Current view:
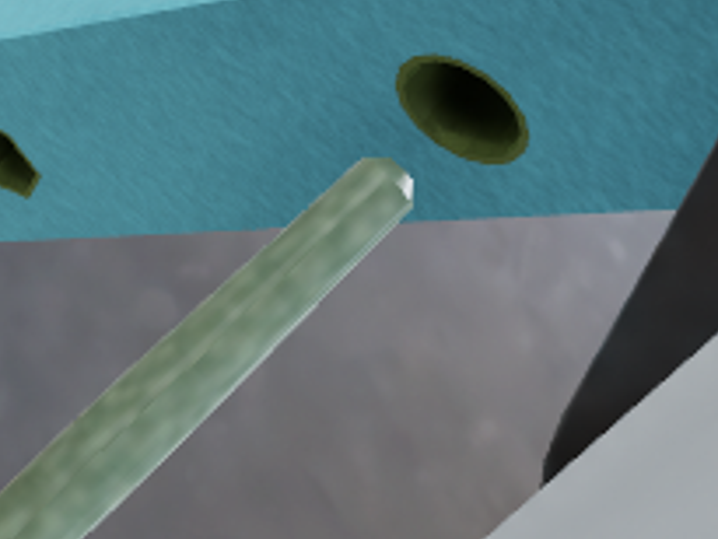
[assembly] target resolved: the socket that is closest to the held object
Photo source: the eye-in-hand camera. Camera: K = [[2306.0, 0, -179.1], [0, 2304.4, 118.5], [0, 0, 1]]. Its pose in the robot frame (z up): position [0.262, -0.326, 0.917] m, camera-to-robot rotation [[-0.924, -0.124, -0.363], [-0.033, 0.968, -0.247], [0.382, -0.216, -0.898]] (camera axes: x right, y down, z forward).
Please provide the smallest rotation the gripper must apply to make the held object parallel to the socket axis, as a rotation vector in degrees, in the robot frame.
[20, -17, -1]

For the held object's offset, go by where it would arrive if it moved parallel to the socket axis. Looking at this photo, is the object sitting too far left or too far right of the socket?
It's sitting too far left.

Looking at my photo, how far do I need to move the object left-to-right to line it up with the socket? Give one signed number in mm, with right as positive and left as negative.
+0.7 mm

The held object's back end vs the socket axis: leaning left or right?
left

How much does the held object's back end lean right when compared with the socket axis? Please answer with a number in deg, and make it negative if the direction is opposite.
-8

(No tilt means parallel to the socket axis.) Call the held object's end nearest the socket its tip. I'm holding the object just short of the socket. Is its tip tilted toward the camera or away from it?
Toward the camera.

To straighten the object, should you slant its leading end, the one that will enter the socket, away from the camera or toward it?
away

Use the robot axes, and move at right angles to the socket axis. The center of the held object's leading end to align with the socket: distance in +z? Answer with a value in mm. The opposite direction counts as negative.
0.8

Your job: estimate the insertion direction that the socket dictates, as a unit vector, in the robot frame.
[-0.65, -0.76, 0.00]
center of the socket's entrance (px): x=461, y=110
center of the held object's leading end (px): x=400, y=169
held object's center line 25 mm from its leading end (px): x=89, y=468
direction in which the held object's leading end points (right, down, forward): [0.72, -0.70, -0.02]
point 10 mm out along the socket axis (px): x=372, y=226
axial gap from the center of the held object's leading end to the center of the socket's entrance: 5.5 mm
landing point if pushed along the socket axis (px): x=448, y=107
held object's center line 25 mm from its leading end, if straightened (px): x=158, y=483
